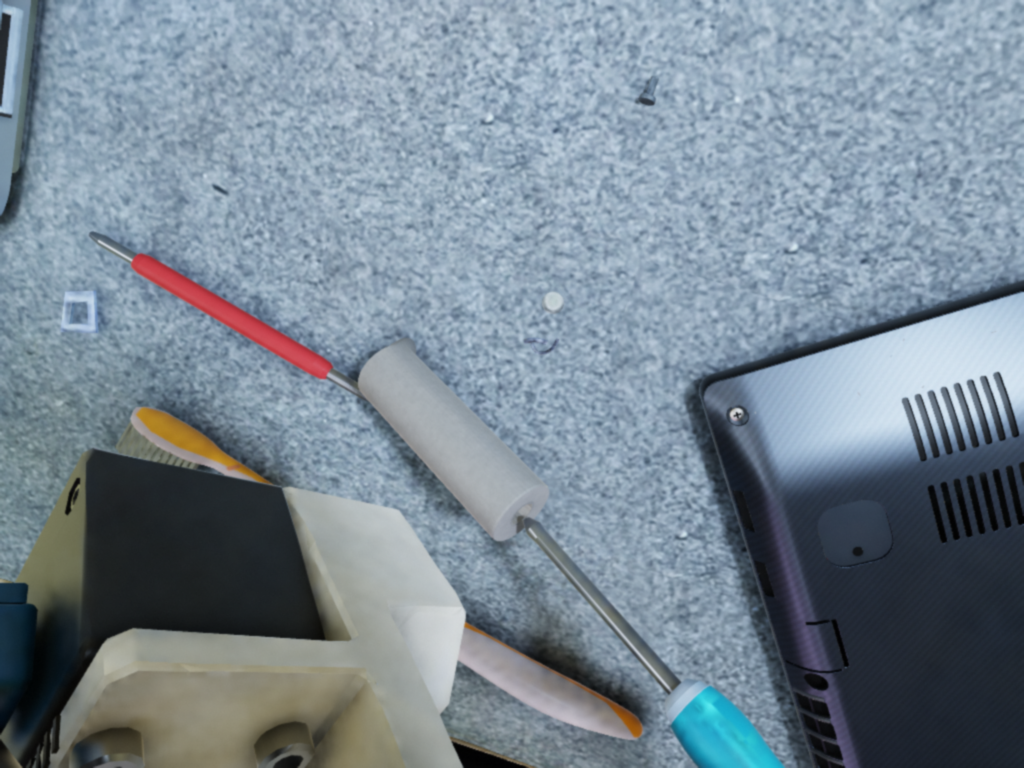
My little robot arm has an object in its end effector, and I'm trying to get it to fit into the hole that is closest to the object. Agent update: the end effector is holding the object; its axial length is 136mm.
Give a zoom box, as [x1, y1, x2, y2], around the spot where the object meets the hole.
[470, 460, 620, 610]
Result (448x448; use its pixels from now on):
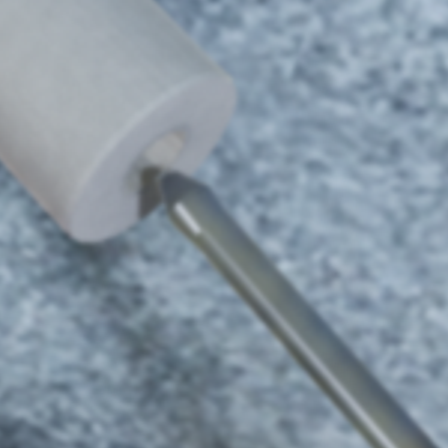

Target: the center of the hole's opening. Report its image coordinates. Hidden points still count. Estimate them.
[155, 161]

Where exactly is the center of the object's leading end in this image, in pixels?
[167, 179]

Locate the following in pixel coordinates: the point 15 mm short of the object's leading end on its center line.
[285, 308]

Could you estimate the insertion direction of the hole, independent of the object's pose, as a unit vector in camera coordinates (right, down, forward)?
[-0.65, -0.60, 0.47]

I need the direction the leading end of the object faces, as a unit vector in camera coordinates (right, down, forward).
[-0.61, -0.57, 0.55]

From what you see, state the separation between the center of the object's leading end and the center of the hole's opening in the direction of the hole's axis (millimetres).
2

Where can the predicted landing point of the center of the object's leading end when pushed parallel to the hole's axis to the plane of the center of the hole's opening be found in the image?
[151, 161]

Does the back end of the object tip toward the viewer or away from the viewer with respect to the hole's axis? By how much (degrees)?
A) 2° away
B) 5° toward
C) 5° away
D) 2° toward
B

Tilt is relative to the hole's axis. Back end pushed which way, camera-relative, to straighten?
Away from the camera.
